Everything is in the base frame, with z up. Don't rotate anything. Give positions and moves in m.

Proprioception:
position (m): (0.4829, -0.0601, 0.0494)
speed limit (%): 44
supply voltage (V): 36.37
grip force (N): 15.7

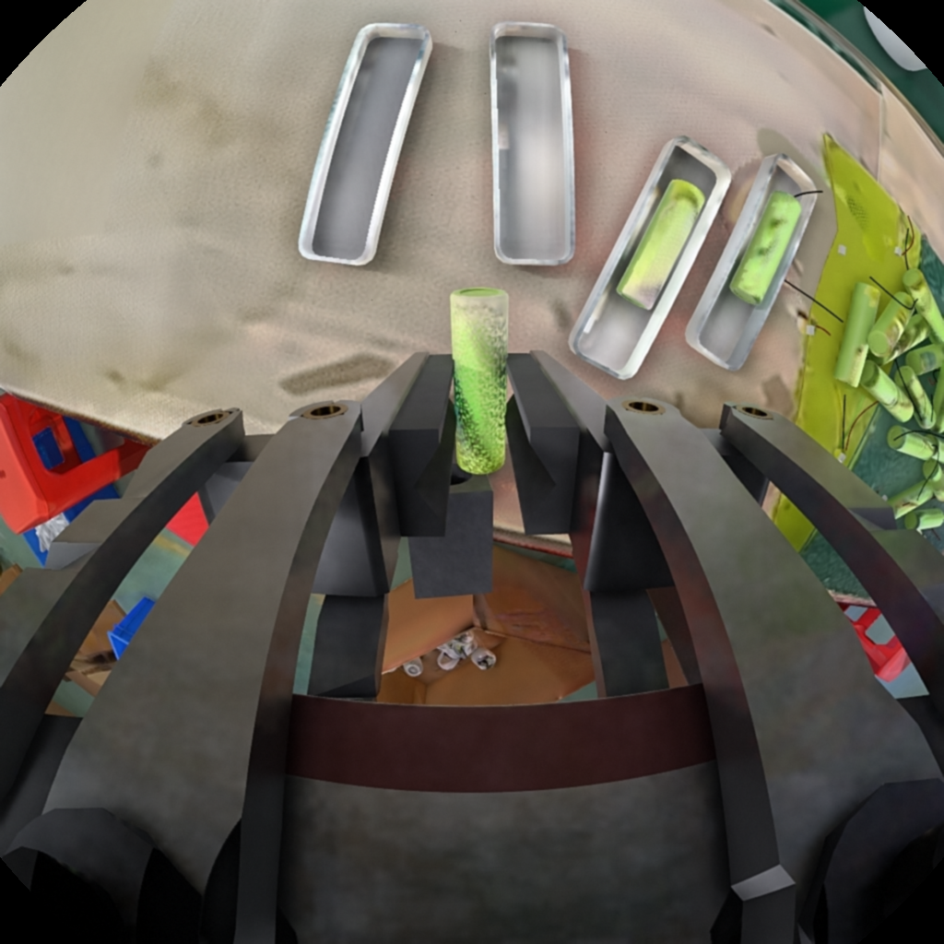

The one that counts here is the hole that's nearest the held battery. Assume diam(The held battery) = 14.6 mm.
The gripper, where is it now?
(0.4829, -0.0601, 0.0494)
